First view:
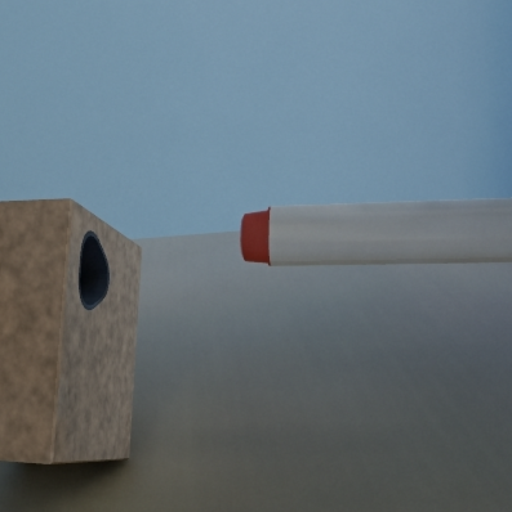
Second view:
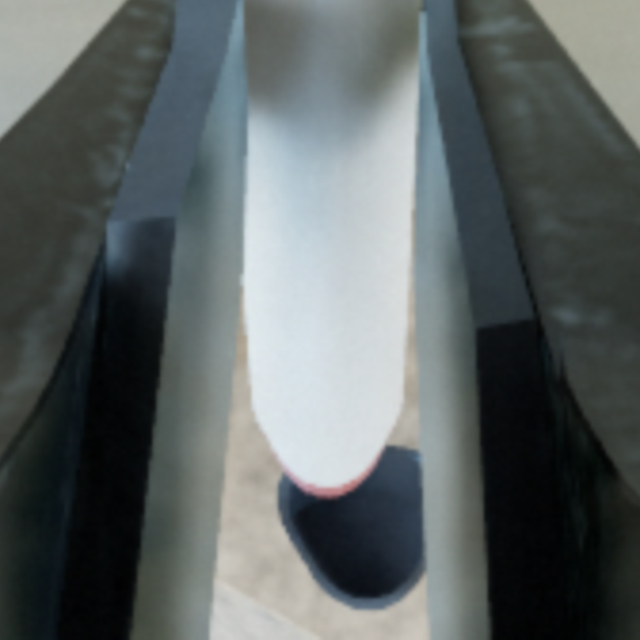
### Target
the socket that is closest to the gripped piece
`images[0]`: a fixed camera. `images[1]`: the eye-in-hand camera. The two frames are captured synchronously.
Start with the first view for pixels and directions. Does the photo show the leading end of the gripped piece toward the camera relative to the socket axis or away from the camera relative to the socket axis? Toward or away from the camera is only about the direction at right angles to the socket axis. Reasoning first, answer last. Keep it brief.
The first view: leading end at [243, 238], socket at [93, 272]
The second view: leading end at [327, 440], socket at [366, 517]
Let g be the gap along the axis, d the offset away from the first view's camera, and s the offset downward in the first view
s ≈ -6.6 mm
In the first view it looks 30.9 mm out along the axis: 0.92 g + 0.4 d + 0.01 s = 30.9
In the second view it looks -4.3 mm across the axis (right is positive): -0.99 d + 0.11 s = -4.3
Solving: g = 32.1 mm, d = 3.6 mm
Answer: Away

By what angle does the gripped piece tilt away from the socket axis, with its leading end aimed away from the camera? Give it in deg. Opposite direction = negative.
-3

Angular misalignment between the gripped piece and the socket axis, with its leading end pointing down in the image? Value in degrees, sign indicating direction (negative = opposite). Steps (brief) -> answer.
Leading end at [243, 238]
30 mm back along its center line: [393, 234]
If it were straight, that would be at [393, 235]
The difference has a component of 0.4 px up in the image
At about 5.09 px/mm, that's 0.4 / 5.09 = 0.1 mm
Its tail end leans asin(0.1 / 30) = 0° that way
Answer: 0

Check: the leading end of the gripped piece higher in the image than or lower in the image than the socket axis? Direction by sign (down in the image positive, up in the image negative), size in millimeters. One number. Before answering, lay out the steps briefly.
Leading end at [243, 238], socket at [93, 272]
Gap along the axis ≈ 32.2 mm
Pushed straight in, it lands at [99, 241]
Its miss has a component of 30.2 px up in the image
Scale that way ≈ 4.58 px/mm
Offset = 30.2 / 4.58 = 6.6 mm
Answer: -6.6
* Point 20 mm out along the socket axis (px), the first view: [182, 271]
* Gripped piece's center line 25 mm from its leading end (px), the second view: [326, 309]
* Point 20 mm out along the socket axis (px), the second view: [379, 437]
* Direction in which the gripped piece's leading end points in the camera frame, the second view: [0.00, 0.56, 0.83]
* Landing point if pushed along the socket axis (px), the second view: [311, 570]
